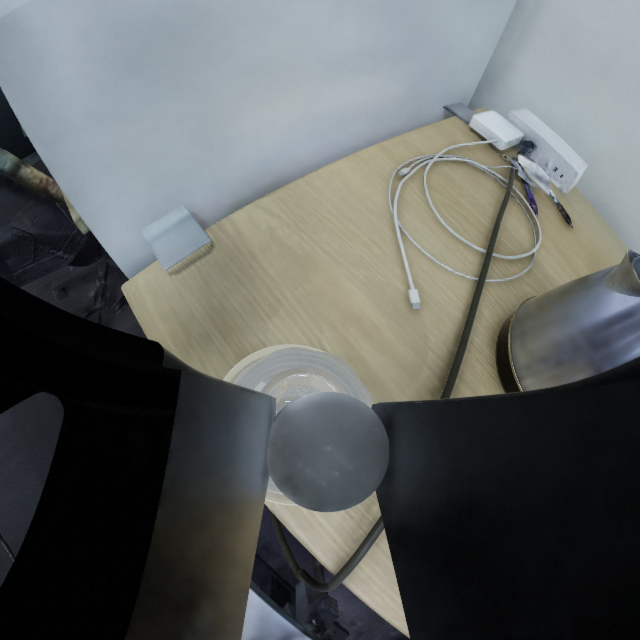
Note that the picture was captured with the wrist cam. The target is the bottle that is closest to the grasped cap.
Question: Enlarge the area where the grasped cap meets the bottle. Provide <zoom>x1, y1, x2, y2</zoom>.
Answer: <zoom>220, 320, 460, 560</zoom>
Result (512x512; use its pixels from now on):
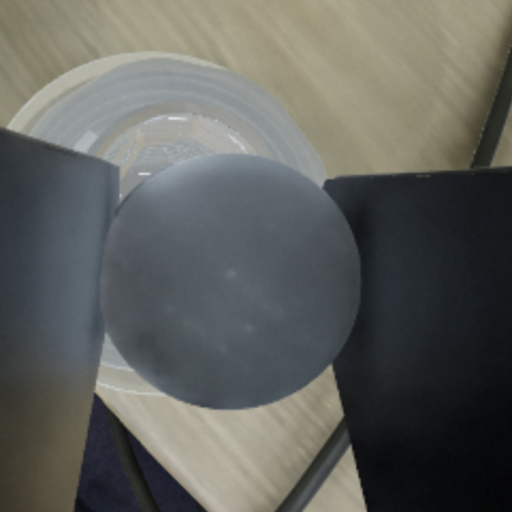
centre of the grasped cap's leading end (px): (221, 278)
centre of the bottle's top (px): (185, 196)
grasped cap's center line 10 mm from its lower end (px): (231, 281)
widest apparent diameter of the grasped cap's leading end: 249 px
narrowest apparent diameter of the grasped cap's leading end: 241 px
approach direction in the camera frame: [-0.10, 0.36, 0.93]
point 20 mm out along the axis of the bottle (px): (197, 178)

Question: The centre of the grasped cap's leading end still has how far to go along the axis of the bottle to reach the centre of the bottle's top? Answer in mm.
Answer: Unclear from nearly end-on: roughly 6 to 17 mm. A side view would help.
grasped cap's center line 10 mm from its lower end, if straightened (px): (232, 281)
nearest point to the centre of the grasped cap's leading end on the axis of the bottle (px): (189, 190)
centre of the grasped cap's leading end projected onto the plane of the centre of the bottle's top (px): (214, 276)

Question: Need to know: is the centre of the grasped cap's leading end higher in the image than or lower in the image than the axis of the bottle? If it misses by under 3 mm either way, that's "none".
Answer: lower
